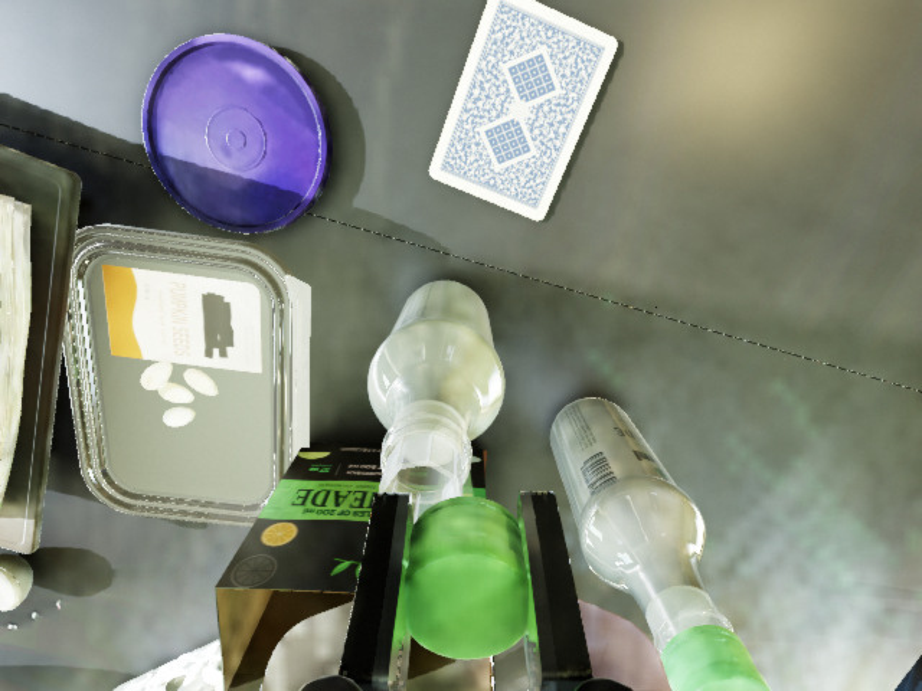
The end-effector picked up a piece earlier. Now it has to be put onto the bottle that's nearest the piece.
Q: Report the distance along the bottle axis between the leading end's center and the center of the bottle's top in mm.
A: 12.7 mm

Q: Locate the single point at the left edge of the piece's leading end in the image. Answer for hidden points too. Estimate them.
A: (408, 541)

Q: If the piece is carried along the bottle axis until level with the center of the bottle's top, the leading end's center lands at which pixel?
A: (466, 508)

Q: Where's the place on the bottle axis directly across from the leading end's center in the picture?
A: (416, 531)

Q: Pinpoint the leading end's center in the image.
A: (466, 544)

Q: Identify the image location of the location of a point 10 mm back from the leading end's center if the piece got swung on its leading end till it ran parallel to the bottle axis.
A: (467, 579)

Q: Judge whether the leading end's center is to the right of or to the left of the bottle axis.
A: right

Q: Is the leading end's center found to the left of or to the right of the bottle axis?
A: right

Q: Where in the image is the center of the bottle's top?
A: (420, 496)

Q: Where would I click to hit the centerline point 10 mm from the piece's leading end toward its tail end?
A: (467, 579)

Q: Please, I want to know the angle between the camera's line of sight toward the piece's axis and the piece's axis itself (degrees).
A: 40

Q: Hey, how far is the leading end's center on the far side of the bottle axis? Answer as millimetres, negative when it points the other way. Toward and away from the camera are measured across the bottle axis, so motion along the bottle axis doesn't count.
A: 2.5

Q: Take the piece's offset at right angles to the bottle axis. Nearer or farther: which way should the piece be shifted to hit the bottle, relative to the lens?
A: Nearer
